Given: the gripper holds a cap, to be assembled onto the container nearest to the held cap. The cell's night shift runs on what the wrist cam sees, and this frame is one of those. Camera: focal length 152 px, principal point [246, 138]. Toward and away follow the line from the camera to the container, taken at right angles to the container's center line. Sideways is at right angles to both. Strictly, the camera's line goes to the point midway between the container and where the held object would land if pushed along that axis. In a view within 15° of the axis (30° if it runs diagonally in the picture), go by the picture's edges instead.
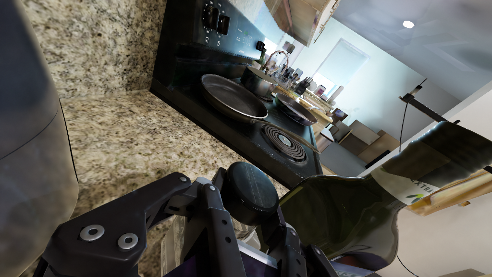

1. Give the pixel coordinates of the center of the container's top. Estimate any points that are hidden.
[240, 205]

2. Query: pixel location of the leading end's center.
[243, 196]

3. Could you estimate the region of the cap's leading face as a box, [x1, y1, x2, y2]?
[217, 173, 266, 226]

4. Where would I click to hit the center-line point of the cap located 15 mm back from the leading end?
[252, 186]

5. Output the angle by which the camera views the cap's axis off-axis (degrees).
52°

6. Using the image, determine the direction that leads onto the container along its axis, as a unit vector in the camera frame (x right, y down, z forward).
[-0.48, 0.72, 0.49]

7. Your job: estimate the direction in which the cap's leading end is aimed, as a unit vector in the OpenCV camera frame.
[-0.56, 0.74, 0.36]

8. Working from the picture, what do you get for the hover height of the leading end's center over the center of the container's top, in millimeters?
11.6 mm

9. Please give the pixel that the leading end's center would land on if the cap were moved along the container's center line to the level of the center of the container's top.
[237, 203]

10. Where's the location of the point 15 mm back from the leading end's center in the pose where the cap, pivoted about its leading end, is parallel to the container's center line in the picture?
[251, 187]

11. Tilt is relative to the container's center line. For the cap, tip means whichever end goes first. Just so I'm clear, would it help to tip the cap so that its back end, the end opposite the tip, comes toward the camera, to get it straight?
Yes

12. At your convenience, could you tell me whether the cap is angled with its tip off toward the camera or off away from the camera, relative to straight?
Toward

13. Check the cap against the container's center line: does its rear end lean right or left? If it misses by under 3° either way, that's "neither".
neither

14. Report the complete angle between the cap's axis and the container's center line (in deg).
9°
